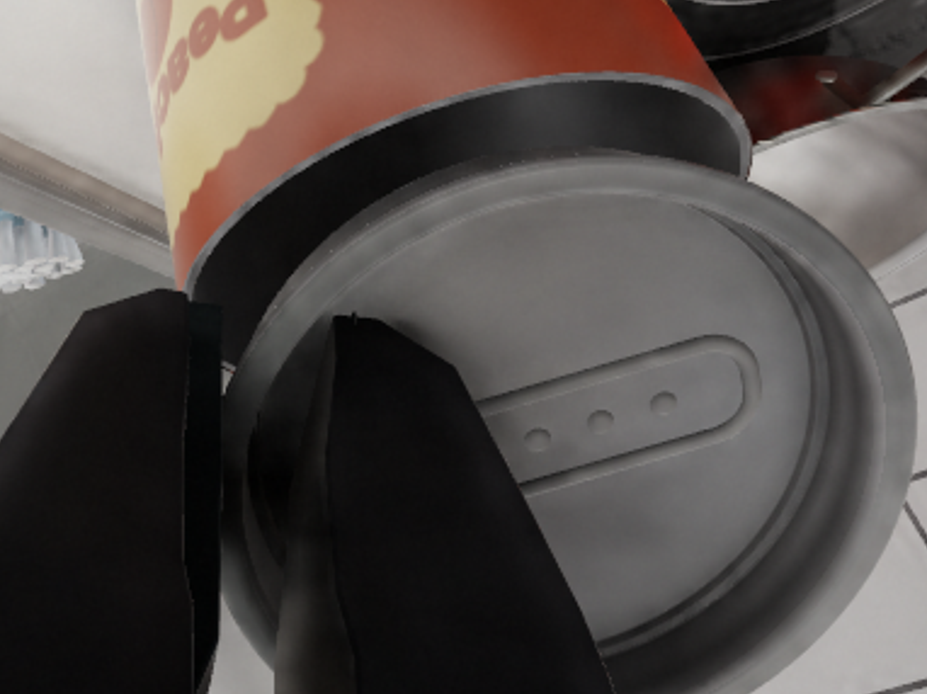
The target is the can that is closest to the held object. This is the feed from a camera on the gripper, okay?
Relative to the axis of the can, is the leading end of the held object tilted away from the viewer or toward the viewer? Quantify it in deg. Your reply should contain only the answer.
36° away
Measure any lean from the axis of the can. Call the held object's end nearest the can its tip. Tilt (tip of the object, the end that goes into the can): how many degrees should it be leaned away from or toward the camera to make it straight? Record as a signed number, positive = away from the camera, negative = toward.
-36°
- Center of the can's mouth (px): (467, 265)
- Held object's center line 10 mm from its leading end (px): (565, 497)
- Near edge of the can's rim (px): (411, 116)
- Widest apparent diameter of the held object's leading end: 612 px
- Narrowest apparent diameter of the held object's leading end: 506 px
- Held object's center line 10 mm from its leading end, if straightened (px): (570, 532)
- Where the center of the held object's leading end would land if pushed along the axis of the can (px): (471, 265)
